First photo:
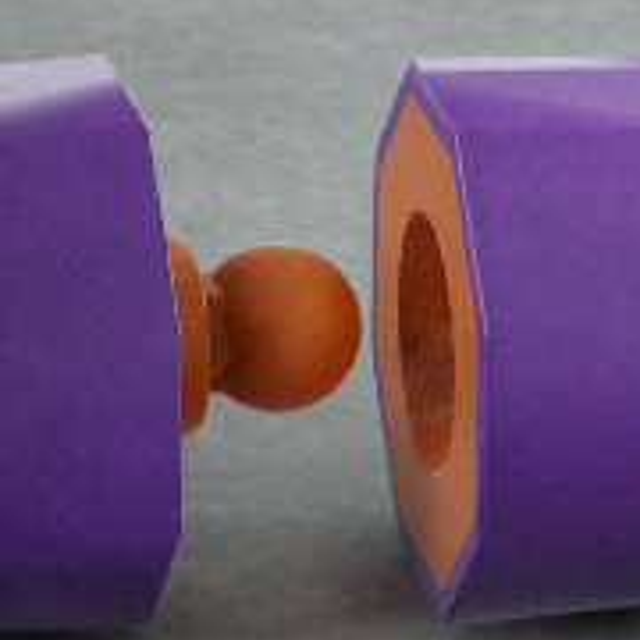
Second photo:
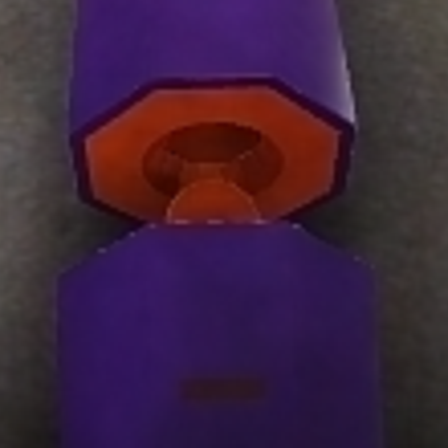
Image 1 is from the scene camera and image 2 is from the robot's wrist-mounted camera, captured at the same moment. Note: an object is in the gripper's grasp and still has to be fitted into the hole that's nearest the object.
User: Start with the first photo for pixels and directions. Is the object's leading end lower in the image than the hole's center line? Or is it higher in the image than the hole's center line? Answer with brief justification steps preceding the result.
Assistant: Leading end at (360, 321), hole at (427, 341)
Gap along the axis ≈ 4.4 mm
Pushed straight in, it lands at (426, 316)
Its miss has a component of 25.2 px toward the top of the picture
Scale that way ≈ 15.44 px/mm
Offset = 25.2 / 15.44 = 1.6 mm
Answer: Higher
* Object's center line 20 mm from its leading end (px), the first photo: (54, 344)
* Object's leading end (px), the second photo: (210, 187)
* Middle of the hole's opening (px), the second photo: (212, 164)
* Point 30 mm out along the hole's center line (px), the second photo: (222, 391)
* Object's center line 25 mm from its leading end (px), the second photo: (218, 381)
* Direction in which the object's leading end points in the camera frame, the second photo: [-0.02, -0.91, 0.41]
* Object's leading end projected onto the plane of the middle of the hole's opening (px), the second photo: (209, 156)
